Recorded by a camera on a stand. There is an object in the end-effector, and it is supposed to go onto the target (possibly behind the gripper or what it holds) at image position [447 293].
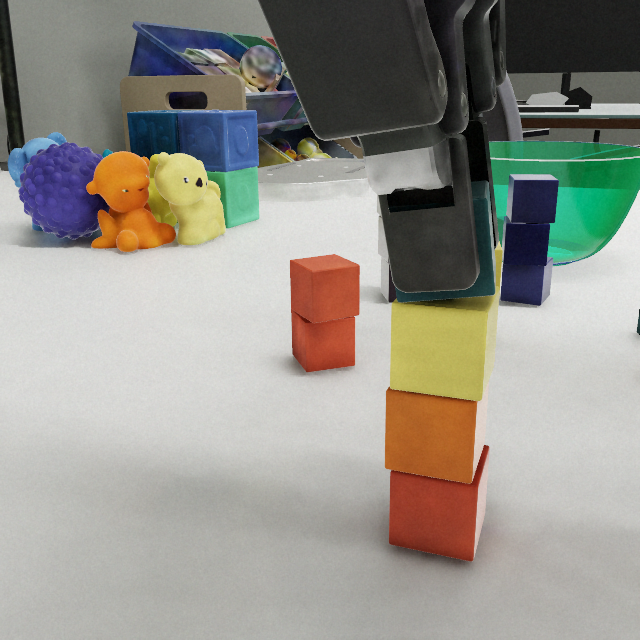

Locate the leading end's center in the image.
(448, 284)

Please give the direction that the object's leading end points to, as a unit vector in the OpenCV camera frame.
[0.16, 0.93, 0.34]

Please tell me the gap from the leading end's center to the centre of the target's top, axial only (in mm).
2.7 mm

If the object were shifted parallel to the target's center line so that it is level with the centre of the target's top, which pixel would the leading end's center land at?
(448, 293)

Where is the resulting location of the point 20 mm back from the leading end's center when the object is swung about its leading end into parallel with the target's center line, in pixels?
(451, 212)

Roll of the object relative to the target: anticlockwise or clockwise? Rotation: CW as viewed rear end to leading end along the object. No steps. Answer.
Anticlockwise

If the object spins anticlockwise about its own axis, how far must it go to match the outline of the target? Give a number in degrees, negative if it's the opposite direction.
-7

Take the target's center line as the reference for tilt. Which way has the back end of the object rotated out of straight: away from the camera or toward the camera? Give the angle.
Toward the camera, 3°

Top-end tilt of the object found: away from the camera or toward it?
The top end is tilted 3° toward the camera.

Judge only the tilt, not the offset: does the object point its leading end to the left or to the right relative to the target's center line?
Right

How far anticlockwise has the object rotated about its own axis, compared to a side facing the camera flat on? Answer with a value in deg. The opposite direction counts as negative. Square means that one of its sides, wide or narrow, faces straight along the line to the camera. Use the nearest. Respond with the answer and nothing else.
-6

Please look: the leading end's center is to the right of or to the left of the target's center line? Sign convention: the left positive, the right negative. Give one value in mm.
-0.2
